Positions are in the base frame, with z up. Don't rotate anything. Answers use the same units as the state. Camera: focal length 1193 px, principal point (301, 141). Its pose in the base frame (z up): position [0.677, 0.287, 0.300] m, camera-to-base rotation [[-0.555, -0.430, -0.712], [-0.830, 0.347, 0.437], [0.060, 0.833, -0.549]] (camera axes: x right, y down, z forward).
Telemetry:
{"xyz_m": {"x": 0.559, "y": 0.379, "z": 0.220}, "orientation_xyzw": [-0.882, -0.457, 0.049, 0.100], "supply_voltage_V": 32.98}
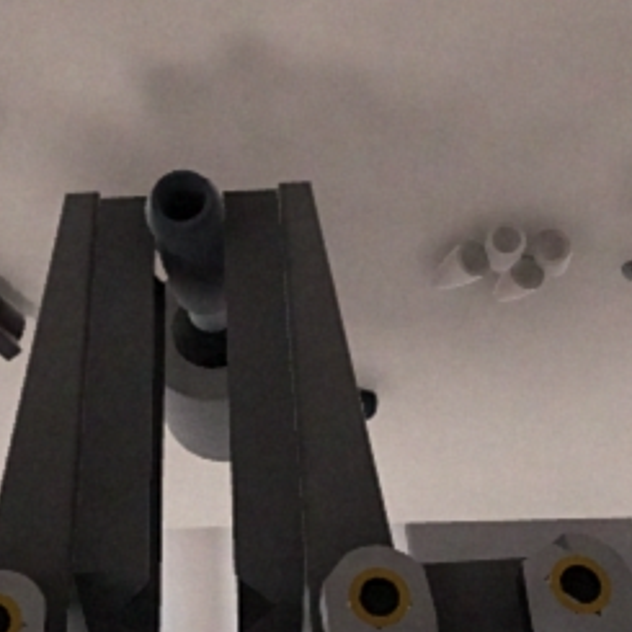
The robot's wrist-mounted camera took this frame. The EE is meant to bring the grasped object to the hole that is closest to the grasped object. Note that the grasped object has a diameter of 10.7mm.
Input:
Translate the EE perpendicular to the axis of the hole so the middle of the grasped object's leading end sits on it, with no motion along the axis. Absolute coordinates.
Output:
{"x": 0.560, "y": 0.380, "z": 0.214}
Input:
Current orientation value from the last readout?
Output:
[-0.882, -0.457, 0.049, 0.100]
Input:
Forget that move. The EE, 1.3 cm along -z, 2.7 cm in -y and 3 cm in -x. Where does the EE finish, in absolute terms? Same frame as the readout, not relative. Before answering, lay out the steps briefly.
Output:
Now at {"x": 0.559, "y": 0.379, "z": 0.220}
Move by {"x": -0.030, "y": -0.027, "z": -0.013}
x: 0.559 - 0.030 = 0.529
y: 0.379 - 0.027 = 0.352
z: 0.220 - 0.013 = 0.207
So: {"x": 0.529, "y": 0.352, "z": 0.207}
